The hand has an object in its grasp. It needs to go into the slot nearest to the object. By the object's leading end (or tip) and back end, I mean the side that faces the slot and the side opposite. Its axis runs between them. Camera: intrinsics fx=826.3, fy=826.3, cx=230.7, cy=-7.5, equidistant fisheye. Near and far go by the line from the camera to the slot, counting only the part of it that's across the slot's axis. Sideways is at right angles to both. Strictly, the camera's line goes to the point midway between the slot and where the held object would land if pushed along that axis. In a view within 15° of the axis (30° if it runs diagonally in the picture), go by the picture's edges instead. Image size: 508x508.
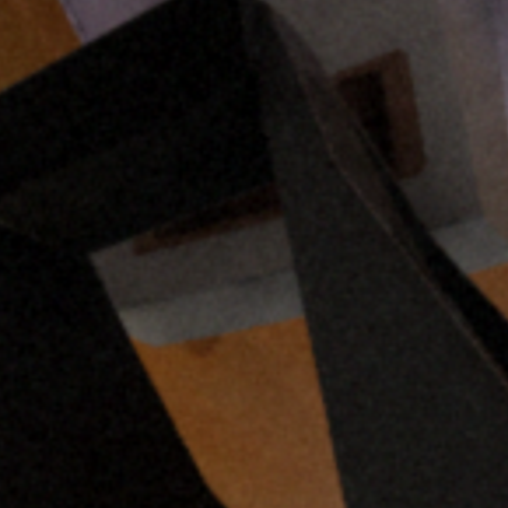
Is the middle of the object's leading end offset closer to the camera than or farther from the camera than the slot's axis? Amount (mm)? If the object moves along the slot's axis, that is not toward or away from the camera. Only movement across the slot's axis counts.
closer, 10.5 mm

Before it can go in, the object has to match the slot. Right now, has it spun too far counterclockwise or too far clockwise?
counterclockwise

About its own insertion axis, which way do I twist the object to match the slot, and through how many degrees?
Clockwise, through 5.3 degrees.

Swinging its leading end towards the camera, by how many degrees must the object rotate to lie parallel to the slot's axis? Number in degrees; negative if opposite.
-0.2

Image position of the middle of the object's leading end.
(192, 163)

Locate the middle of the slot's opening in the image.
(263, 158)

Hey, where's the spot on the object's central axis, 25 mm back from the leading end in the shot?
(89, 93)

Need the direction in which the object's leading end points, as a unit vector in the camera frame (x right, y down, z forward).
[0.55, 0.53, 0.65]

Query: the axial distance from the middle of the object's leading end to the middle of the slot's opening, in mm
25.9 mm

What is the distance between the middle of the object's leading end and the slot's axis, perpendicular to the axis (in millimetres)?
13.3 mm
